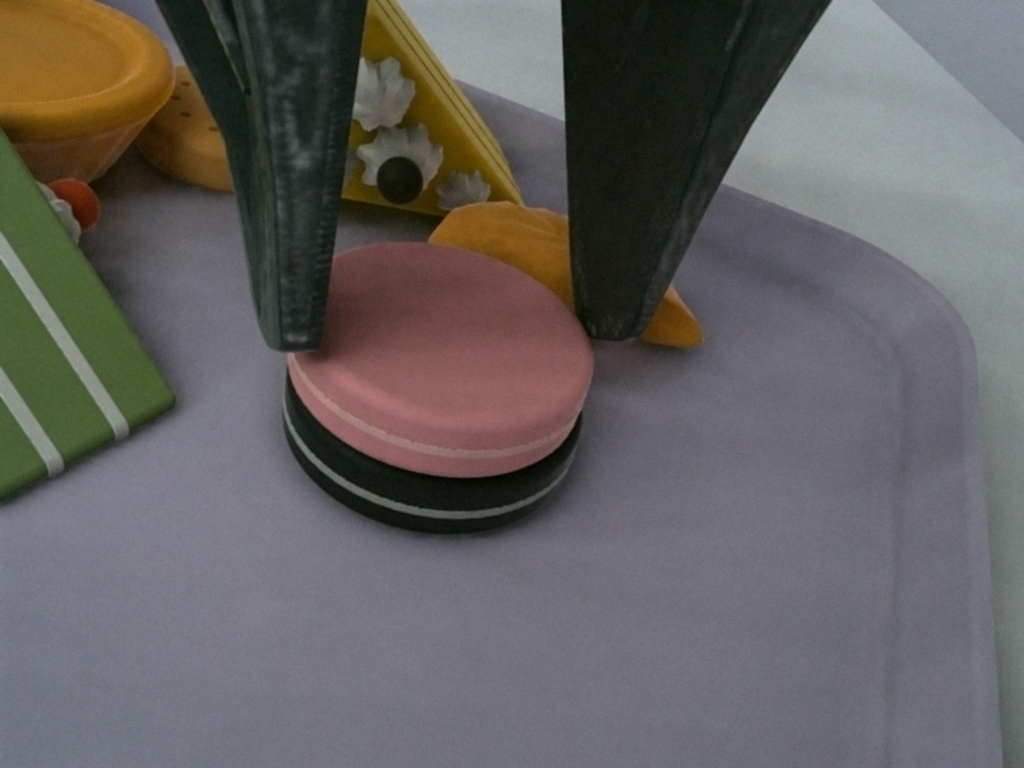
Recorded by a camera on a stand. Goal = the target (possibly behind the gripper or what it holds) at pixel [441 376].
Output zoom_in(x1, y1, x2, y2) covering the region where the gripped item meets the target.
zoom_in(110, 180, 640, 710)
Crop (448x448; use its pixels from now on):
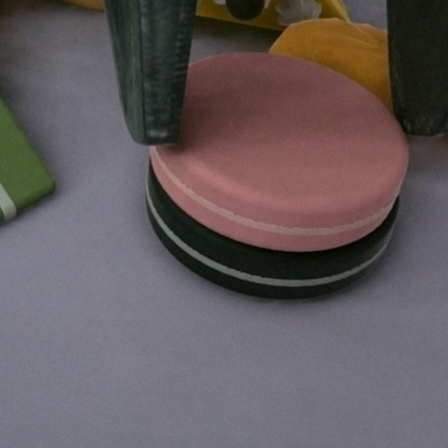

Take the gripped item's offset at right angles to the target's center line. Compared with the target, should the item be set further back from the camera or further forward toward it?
Further back

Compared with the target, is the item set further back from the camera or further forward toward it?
Further forward

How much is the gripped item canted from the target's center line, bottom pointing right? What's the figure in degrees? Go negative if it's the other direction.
-1

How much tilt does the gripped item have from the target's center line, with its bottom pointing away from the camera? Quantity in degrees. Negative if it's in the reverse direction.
-1

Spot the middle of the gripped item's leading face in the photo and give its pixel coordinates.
(275, 166)

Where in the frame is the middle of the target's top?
(280, 165)

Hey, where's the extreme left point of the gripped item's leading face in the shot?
(154, 136)

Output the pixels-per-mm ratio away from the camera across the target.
3.4

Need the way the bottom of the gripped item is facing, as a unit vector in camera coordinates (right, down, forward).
[-0.25, 0.76, 0.60]

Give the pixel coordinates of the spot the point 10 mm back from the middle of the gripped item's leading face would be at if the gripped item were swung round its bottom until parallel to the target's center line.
(285, 122)

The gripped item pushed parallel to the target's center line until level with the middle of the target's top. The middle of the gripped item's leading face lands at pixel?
(273, 174)

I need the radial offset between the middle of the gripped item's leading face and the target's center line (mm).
3 mm
